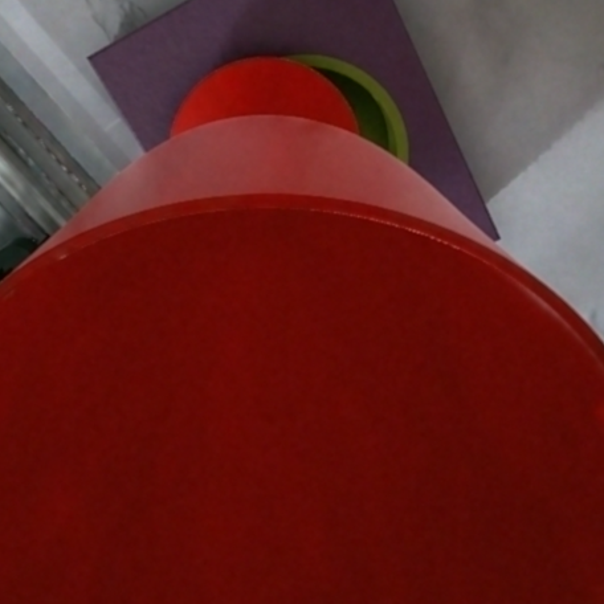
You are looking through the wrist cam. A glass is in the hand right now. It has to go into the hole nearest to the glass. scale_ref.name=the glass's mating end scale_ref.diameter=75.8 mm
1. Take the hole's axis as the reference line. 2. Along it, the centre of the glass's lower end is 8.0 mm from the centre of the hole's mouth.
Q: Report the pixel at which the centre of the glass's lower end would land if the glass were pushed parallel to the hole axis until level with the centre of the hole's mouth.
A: (264, 147)

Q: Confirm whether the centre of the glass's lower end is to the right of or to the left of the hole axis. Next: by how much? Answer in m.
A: Left, 0.015 m

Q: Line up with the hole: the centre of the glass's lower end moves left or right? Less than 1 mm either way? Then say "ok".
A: Right

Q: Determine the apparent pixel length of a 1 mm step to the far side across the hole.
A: 2.3

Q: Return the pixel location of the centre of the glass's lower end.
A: (264, 152)

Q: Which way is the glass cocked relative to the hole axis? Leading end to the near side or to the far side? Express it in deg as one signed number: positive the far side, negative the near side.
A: 1

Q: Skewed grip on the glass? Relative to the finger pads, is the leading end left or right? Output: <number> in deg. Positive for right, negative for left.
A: 0

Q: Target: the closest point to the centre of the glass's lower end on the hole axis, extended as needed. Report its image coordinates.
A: (303, 166)

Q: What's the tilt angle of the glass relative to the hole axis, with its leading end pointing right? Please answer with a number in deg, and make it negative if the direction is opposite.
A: -1

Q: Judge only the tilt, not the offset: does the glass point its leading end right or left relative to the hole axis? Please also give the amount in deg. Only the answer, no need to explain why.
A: Left, 1°

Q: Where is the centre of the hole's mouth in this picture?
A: (302, 160)

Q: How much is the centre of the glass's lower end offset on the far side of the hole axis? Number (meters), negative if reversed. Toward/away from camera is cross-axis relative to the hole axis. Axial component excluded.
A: -0.007

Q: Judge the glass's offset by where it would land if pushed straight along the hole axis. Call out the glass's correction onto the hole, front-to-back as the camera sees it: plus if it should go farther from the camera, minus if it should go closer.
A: +7 mm
